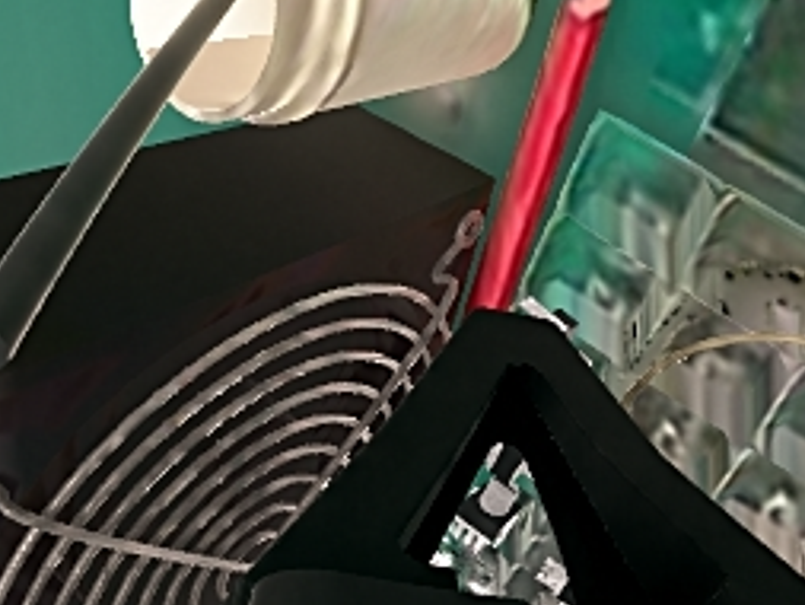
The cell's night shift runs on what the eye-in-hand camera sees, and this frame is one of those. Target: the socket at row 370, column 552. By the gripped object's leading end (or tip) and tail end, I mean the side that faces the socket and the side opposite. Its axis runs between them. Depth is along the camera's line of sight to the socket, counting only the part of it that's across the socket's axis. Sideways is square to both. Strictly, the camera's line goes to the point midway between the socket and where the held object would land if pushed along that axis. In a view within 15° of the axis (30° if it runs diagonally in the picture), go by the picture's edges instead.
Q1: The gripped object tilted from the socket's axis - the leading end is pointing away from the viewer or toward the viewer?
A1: toward
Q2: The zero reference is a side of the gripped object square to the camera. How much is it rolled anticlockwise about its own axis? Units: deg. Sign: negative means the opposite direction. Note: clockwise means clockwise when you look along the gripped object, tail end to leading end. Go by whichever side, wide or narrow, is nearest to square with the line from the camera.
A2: 23
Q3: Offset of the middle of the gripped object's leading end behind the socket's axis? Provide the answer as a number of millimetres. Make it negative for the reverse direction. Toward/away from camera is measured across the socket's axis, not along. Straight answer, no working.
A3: -9
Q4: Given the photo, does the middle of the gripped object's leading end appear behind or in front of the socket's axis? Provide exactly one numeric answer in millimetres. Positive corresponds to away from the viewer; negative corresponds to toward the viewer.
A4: -9
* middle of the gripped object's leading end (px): (560, 334)
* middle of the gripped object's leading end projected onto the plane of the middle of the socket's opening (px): (570, 326)
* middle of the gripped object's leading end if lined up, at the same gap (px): (542, 379)
